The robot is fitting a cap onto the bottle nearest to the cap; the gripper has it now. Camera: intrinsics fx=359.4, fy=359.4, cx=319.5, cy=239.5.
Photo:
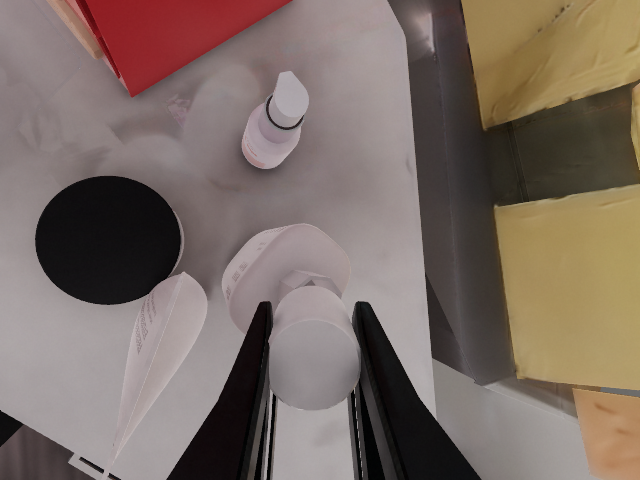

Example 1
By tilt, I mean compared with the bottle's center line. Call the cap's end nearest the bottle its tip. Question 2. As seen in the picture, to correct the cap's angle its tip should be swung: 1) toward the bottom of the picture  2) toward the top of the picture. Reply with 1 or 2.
1
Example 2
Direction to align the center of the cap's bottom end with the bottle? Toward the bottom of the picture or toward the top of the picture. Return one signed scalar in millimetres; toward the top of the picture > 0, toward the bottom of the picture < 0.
4.9
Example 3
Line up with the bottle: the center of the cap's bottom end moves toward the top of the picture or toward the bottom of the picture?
Up
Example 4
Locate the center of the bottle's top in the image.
[317, 301]
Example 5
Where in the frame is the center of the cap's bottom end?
[311, 322]
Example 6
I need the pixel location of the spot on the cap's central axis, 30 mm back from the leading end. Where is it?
[312, 356]
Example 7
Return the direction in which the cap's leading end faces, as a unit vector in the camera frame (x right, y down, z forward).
[-0.03, -0.07, 1.00]
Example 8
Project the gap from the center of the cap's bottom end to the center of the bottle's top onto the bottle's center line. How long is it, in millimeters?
13.3 mm
